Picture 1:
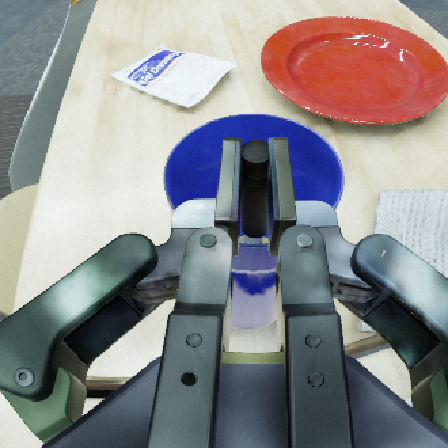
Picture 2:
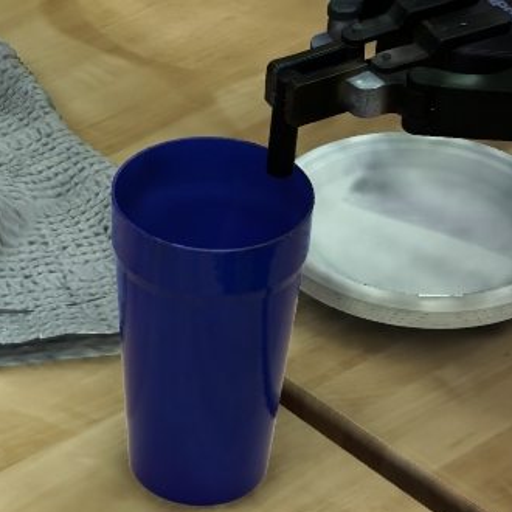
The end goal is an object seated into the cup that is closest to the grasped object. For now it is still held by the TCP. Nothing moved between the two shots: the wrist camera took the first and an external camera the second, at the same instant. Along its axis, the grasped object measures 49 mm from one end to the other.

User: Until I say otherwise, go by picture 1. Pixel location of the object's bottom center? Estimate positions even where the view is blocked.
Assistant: x=255, y=226
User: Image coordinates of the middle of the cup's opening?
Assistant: x=254, y=170
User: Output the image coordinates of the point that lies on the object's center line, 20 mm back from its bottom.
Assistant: x=255, y=199
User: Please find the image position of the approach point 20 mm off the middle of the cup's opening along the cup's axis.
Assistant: x=255, y=140
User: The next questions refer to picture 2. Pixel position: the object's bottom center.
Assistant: x=279, y=170
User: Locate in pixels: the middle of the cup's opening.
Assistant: x=212, y=192
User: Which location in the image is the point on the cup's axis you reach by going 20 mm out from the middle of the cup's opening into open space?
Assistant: x=214, y=153
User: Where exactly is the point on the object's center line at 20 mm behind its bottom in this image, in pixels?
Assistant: x=283, y=131
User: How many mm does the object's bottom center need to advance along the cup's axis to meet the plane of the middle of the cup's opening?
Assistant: 0.7 mm
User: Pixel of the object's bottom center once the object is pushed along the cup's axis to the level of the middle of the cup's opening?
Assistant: x=279, y=171
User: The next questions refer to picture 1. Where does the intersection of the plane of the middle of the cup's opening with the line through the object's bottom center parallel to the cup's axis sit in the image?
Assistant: x=255, y=227
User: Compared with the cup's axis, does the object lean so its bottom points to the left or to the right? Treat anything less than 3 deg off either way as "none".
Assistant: none
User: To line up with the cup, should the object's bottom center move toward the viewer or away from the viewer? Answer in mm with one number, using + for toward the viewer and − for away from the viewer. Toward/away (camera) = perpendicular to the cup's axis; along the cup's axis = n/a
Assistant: -33.6
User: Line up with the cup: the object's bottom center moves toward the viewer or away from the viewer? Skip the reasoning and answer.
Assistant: Away
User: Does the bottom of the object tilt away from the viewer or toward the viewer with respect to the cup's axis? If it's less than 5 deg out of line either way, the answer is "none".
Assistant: none
